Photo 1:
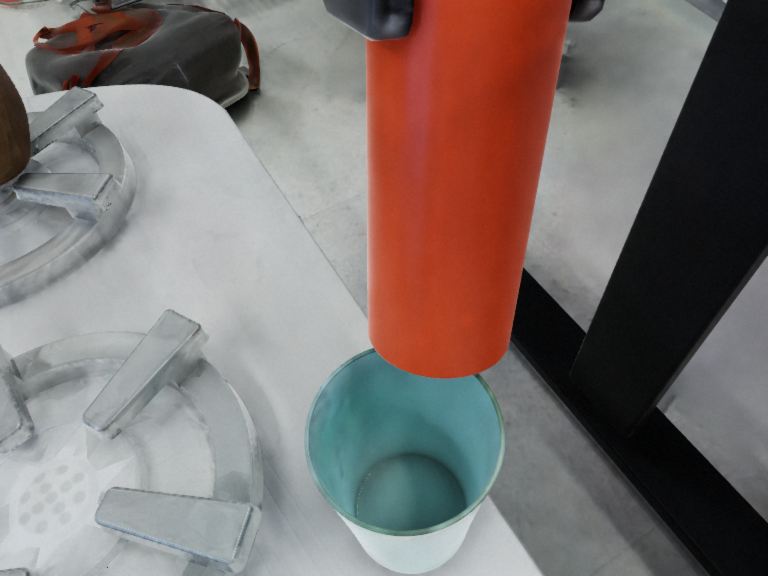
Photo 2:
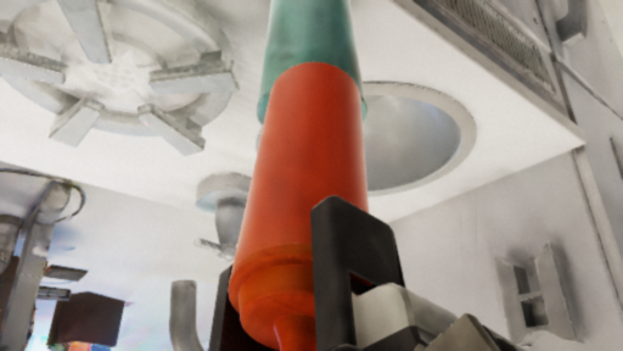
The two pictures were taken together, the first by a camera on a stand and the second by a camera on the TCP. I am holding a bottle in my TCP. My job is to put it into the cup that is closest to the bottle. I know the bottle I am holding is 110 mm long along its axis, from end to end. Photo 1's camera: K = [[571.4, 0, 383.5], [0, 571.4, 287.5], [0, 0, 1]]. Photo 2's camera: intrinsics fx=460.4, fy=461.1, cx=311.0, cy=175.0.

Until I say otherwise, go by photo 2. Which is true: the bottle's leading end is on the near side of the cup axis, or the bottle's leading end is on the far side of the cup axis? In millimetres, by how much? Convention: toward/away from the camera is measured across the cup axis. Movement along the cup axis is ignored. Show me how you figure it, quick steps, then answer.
Photo 2: leading end at (315, 102), cup at (312, 115)
Photo 1: leading end at (437, 332), cup at (403, 429)
Let g be the gap along the axis, d the offset away from photo 2's camera, and s the offset to the right in photo 2
s ≈ 1.3 mm
In photo 2 it looks -5.0 mm out along the axis: 0.82 g + 0.57 d = -5.0
In photo 1 it looks 21.9 mm out along the axis: 0.39 g - 0.84 d - 0.38 s = 21.9
Solving: g = 9.4 mm, d = -22.3 mm
=> 22.3 mm to the near side

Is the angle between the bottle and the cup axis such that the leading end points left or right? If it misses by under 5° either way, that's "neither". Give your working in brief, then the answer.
Leading end at (315, 102)
50 mm back along its center line: (308, 197)
If it were straight, that would be at (317, 228)
The difference has a component of 8.2 px left
At about 3.25 px/mm, that's 8.2 / 3.25 = 2.5 mm
Its tail end leans asin(2.5 / 50) = 3° that way, so its leading end points right
=> neither

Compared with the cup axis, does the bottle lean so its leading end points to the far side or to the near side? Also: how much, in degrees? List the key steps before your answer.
If it were straight, the bottle would be seen about 53° from end-on
It's seen about 33° from end-on
Its tail end leans 53 - 33 = 20° to the near side, so its leading end points to the far side
=> 20° to the far side
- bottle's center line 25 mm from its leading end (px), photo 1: (445, 242)
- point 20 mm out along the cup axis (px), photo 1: (400, 390)
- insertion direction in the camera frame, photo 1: [0.06, 0.60, 0.80]
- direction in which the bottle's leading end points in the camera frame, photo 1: [-0.02, 0.83, 0.55]
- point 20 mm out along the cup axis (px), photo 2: (312, 156)
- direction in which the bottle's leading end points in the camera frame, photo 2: [0.05, -0.67, 0.74]
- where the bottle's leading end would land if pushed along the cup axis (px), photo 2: (314, 81)
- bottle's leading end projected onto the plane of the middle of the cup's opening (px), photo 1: (437, 352)

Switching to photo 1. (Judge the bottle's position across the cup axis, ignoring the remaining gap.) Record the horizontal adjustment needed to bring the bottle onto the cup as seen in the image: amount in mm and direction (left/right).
8.7 mm left
